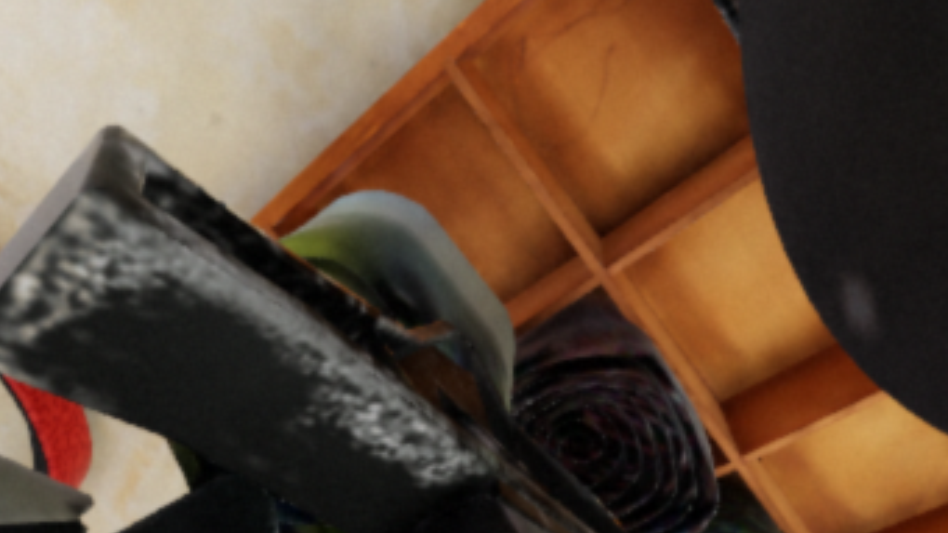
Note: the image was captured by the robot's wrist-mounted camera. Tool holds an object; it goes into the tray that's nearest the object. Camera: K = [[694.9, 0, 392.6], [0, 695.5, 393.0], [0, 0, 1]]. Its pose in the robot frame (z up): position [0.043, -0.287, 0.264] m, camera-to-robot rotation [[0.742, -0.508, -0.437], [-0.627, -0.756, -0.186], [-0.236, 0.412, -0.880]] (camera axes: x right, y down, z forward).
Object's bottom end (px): (372, 334)
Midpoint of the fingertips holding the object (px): (323, 401)
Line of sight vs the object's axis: 25°
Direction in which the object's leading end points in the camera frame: [0.18, -0.45, 0.88]
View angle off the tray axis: 17°
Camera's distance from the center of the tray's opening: 24.6 cm
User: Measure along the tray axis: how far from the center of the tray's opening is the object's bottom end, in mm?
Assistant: Can't tell exactly from this far: roughly 20 to 46 mm. A closer look would settle it.
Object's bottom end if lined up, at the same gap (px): (406, 274)
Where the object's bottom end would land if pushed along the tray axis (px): (395, 304)
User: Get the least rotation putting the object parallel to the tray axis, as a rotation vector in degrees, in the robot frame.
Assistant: [-4, -1, 0]
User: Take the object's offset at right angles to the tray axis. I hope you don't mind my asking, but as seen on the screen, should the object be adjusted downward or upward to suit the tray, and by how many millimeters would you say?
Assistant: Upward, 20.5 mm
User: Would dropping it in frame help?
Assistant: No
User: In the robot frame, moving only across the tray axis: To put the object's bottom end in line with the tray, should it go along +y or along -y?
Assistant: +y
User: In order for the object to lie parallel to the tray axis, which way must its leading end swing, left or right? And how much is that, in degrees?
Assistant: 3° right
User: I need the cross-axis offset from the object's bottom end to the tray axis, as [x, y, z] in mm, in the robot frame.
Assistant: [21.6, 8.5, 0.0]
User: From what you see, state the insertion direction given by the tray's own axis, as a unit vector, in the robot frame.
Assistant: [0.00, 0.00, -1.00]
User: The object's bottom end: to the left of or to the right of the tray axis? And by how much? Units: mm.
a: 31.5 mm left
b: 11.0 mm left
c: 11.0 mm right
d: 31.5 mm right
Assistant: b
